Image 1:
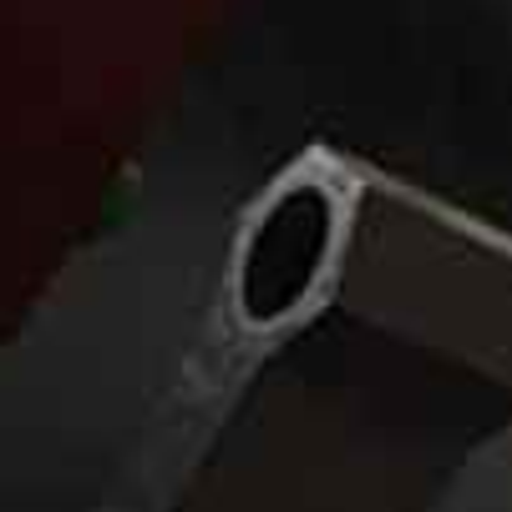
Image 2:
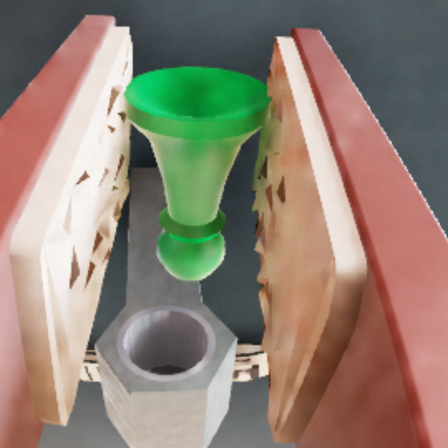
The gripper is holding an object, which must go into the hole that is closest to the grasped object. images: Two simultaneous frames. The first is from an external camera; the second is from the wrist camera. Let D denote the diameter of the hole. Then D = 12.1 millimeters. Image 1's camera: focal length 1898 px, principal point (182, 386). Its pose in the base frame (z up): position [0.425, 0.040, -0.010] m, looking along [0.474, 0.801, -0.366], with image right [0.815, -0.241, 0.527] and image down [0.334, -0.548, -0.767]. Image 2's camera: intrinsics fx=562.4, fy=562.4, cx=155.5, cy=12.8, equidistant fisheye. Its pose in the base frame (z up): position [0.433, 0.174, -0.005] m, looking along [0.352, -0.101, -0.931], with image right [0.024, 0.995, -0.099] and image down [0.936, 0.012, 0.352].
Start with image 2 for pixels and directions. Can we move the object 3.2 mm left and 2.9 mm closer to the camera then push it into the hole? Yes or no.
No. Tilt the object's back end 7 degrees closer to the camera, pivoting on its leading end. Then make that move, and slide it straight in.
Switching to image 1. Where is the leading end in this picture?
(133, 210)
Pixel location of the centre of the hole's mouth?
(284, 253)
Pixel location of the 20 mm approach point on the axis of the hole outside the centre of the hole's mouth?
(80, 158)
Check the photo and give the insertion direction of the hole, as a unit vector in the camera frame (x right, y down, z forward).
[0.81, 0.33, 0.47]
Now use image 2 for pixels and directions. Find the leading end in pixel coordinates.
(189, 271)
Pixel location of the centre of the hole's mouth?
(166, 341)
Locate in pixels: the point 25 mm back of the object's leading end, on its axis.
(197, 101)
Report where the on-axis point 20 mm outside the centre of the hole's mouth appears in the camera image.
(164, 246)
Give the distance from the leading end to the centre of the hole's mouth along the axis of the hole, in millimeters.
12.3 mm
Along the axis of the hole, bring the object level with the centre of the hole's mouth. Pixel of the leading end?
(188, 326)
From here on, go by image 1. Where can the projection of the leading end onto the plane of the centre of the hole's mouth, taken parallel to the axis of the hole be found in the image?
(253, 264)
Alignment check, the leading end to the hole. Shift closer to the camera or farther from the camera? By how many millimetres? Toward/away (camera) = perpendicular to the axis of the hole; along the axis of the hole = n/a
Closer, 3.9 mm
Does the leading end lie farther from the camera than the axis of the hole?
Yes
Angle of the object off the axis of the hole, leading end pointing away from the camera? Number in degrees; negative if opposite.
-4
